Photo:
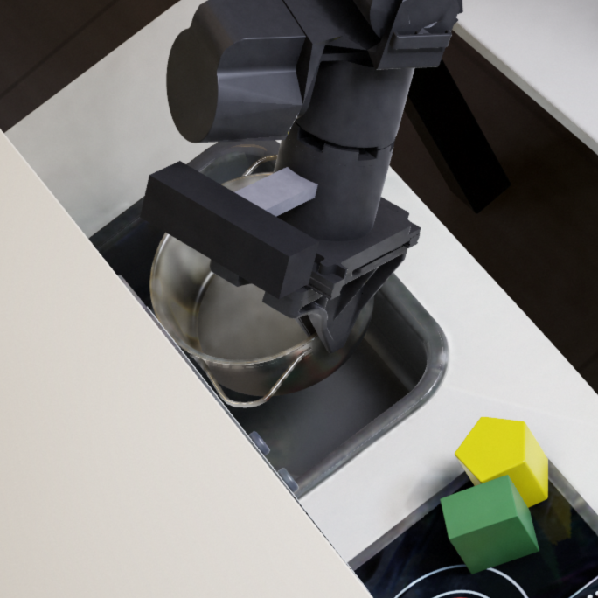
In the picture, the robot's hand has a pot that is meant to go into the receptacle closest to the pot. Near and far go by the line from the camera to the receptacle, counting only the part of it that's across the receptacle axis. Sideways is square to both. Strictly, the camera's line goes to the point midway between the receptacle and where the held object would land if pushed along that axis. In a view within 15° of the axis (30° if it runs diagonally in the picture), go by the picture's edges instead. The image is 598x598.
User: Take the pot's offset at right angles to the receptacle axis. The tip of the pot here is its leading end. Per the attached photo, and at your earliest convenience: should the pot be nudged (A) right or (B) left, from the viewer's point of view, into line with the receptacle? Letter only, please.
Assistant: B
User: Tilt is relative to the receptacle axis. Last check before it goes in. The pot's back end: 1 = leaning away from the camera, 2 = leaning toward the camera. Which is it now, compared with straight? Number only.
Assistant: 2
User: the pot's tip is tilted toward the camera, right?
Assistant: no
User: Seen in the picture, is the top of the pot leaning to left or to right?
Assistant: right
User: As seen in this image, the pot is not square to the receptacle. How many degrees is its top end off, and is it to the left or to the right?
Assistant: 2 degrees, to the right
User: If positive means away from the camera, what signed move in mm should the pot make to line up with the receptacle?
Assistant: +18.0 mm
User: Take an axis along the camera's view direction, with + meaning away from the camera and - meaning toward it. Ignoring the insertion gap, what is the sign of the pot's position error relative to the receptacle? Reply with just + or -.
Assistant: -
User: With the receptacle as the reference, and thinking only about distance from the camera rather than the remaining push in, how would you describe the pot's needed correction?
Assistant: Further from the camera
